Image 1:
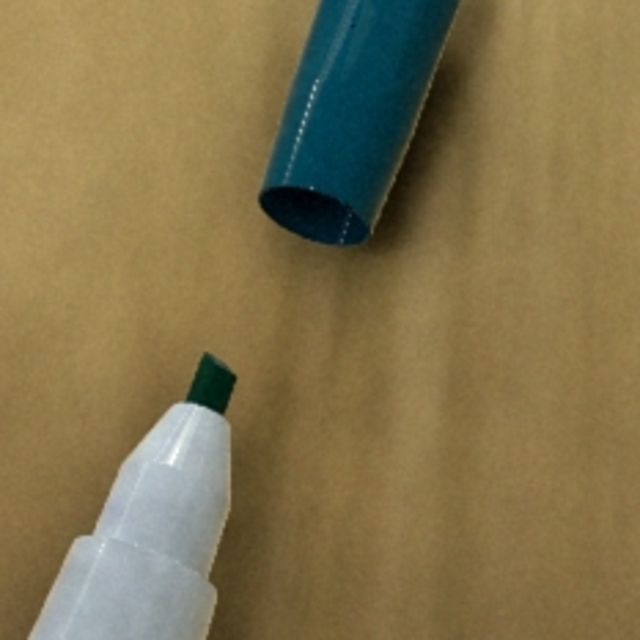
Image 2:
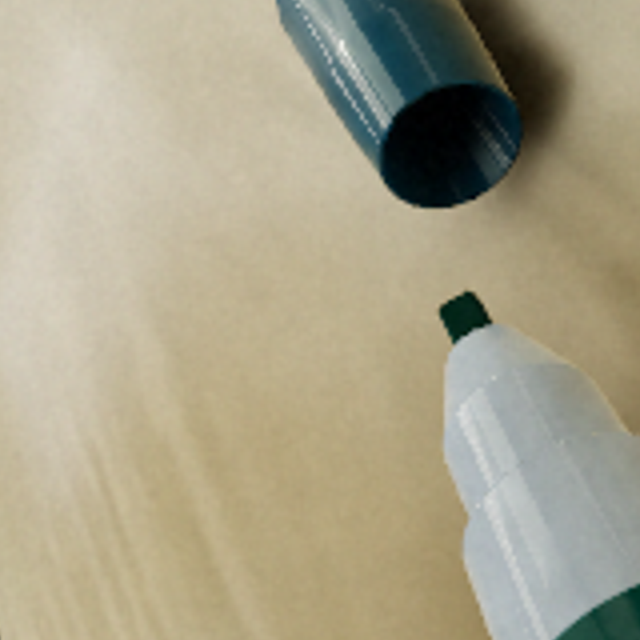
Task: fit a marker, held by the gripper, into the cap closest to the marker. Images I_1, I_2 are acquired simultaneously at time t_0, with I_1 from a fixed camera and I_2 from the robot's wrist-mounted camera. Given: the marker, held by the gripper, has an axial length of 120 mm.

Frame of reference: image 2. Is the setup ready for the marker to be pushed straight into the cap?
Not yet. Move the marker 6 mm right and 2 mm away from the camera. Then slide it straight in.
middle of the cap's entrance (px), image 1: (313, 216)
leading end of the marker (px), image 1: (220, 354)
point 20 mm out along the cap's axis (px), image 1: (259, 372)
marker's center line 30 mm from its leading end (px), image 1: (122, 621)
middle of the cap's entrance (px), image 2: (451, 146)
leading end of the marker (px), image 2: (459, 304)
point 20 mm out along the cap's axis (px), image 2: (531, 275)
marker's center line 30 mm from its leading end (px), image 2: (608, 584)
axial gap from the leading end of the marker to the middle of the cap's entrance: 21 mm
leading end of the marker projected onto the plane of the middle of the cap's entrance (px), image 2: (382, 162)
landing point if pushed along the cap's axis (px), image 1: (281, 186)
